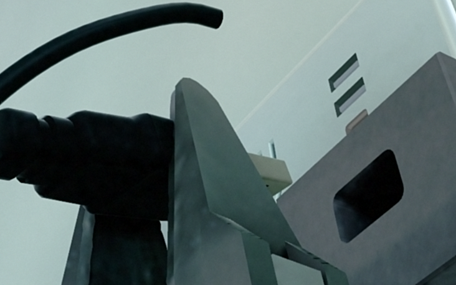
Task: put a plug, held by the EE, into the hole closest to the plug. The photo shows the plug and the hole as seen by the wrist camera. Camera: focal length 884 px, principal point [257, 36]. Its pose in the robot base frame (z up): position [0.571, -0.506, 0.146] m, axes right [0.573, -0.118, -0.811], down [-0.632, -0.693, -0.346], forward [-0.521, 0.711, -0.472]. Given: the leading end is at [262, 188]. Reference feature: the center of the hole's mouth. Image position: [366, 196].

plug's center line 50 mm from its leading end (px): [16, 146]
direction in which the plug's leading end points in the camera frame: [0.61, 0.24, 0.76]
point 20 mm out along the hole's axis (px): [281, 167]
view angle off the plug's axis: 38°
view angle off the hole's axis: 52°
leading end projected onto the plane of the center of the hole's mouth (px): [381, 227]

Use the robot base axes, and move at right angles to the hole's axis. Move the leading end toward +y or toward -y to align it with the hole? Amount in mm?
+y, 7.9 mm

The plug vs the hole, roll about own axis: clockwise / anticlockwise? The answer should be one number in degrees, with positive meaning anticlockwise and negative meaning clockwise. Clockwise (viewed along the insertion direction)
-2

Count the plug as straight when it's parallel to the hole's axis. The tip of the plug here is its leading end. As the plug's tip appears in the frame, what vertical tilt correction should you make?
Tip tilted down

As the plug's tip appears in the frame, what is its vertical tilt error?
Tip tilted up

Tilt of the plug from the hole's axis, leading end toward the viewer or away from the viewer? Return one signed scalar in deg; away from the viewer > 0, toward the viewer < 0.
21

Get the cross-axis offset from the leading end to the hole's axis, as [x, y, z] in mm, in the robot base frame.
[-1.6, 7.9, 0.0]

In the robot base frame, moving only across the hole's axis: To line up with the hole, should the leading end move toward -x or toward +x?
-x

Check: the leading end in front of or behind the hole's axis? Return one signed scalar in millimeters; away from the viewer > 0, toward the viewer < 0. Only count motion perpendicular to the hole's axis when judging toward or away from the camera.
-6.7

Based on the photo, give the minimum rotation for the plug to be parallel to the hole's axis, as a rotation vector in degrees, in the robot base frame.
[-18, -11, 0]

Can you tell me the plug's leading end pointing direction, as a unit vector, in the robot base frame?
[-0.19, 0.30, -0.93]
